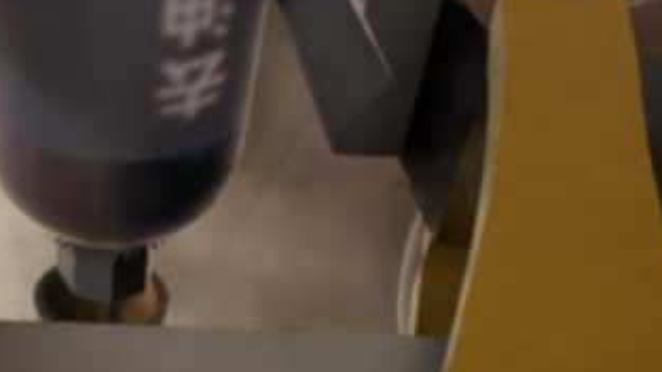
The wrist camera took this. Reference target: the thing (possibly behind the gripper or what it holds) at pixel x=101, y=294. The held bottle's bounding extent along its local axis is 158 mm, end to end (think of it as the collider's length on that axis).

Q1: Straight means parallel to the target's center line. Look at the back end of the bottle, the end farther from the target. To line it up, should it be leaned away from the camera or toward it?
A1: Away
